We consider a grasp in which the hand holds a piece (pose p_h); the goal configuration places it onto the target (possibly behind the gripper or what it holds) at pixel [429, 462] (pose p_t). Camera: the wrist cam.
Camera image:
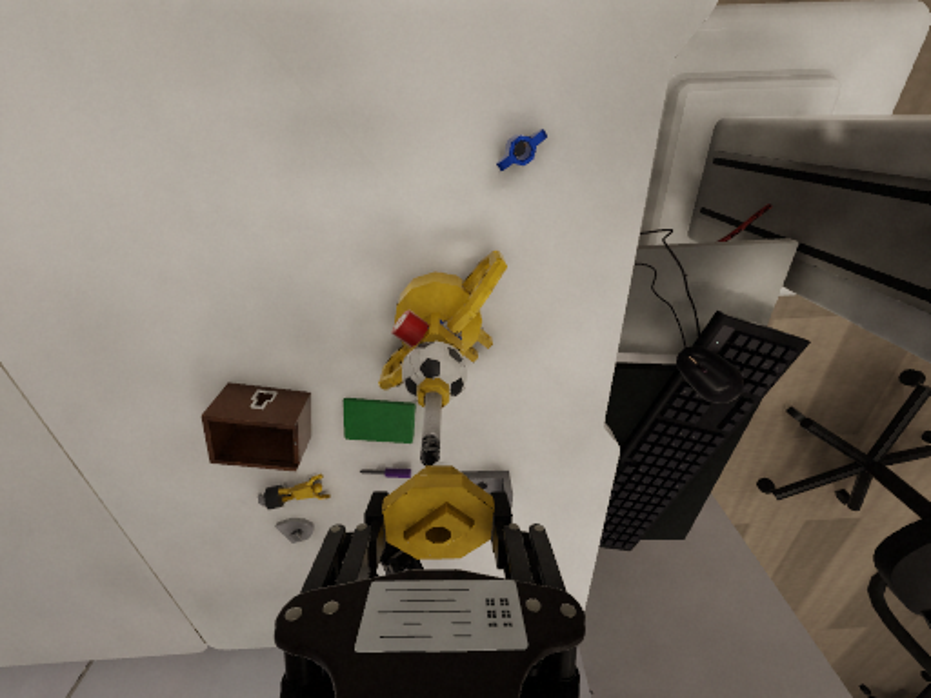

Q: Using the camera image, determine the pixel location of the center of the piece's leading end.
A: (439, 486)
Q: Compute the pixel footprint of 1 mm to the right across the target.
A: 2.0
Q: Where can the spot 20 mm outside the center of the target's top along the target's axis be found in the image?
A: (427, 494)
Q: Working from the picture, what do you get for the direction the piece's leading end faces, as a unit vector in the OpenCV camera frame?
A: [-0.04, -0.49, 0.87]
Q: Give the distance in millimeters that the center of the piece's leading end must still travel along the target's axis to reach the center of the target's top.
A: 12.4 mm
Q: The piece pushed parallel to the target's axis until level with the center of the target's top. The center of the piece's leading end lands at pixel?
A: (440, 466)
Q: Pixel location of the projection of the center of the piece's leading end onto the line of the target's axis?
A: (428, 481)
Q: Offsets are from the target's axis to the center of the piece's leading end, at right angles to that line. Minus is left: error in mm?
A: 5.4 mm
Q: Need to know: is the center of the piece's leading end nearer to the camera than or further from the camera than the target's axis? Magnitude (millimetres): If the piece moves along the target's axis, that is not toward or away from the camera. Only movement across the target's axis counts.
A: Further, 3.0 mm
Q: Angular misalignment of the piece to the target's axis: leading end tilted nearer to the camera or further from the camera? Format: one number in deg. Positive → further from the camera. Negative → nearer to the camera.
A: 0.9
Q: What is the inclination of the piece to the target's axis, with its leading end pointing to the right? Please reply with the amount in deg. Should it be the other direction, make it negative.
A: 0.0
